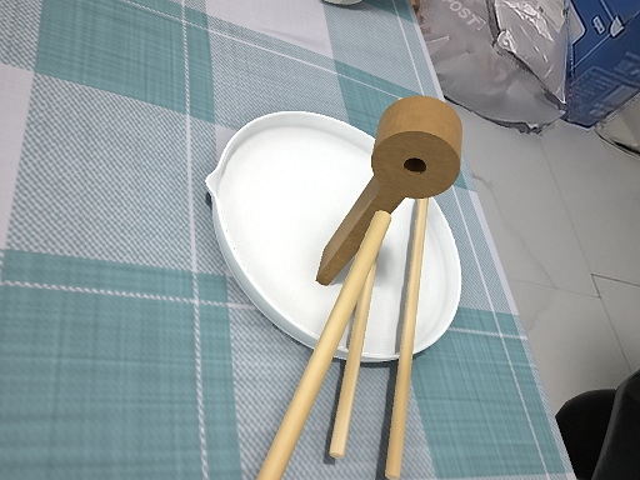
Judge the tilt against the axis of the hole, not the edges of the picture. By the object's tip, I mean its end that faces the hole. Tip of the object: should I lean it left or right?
Left.

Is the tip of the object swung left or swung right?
It's swung right.

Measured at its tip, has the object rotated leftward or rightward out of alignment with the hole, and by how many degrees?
Rightward, 12°

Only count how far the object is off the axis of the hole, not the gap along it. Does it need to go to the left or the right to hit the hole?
right

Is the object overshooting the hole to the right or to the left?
left

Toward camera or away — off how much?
3.1 mm toward the camera.

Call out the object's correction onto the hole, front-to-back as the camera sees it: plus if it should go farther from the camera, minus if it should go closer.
+3.1 mm

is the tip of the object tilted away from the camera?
no

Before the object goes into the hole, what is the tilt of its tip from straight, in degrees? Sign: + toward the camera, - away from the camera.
+13°
